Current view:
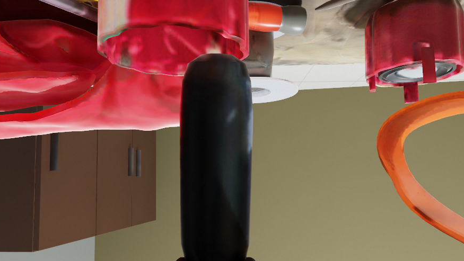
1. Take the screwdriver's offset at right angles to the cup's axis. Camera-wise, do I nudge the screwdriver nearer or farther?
farther
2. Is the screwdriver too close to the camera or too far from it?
Too close
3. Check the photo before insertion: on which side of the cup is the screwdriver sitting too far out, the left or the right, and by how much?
The right, 12.8 mm
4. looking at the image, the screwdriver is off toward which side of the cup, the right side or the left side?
the right side
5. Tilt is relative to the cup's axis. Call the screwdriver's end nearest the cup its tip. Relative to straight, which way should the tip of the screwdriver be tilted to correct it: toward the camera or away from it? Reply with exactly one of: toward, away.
away
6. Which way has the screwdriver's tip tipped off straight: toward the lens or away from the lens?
Toward the lens, by 12°.
